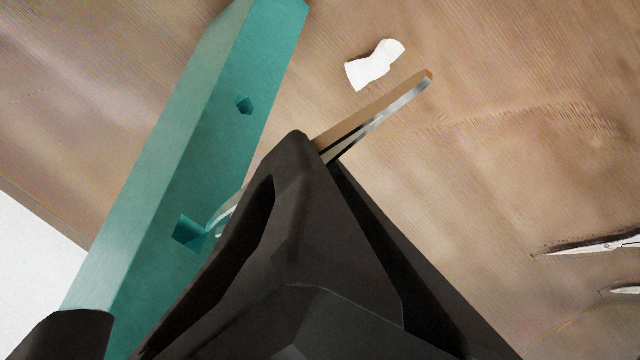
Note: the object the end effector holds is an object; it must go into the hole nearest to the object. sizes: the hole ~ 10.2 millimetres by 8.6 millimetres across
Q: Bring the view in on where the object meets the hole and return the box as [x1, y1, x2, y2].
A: [140, 200, 240, 300]
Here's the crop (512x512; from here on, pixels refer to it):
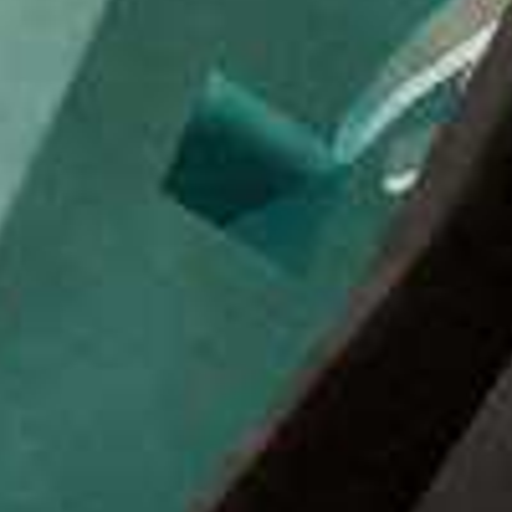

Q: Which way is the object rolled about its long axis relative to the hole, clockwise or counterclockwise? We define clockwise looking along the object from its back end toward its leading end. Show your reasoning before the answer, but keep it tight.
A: Across its leading end, its midline runs from [333, 137] to [404, 174]
Matched to the hole, that would run from [334, 134] to [403, 177]
So it's rolled about 4° counterclockwise
Final answer: Counterclockwise

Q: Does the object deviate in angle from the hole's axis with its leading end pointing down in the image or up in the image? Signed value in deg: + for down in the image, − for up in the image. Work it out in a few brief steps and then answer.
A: Leading end at [369, 156]
10 mm back along its center line: [470, 83]
If it were straight, that would be at [472, 102]
The difference has a component of 17.8 px up in the image
At about 18.68 px/mm, that's 17.8 / 18.68 = 1.0 mm
Its back end leans asin(1.0 / 10) = 6° that way, so its leading end points down in the image
Final answer: 6

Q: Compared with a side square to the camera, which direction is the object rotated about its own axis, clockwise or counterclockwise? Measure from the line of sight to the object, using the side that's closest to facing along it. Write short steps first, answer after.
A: Across its leading end, its midline runs from [333, 137] to [404, 174]
Square to the camera, that would run from [344, 121] to [394, 190]
So it's rolled about 32° counterclockwise
Final answer: Counterclockwise
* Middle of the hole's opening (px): [257, 175]
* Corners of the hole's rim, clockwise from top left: [212, 69], [351, 160], [303, 281], [158, 190]
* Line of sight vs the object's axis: 41°
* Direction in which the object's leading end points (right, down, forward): [-0.65, 0.44, 0.62]
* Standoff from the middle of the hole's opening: 10.1 mm
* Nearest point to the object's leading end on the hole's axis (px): [354, 123]
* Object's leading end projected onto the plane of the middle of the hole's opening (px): [271, 207]
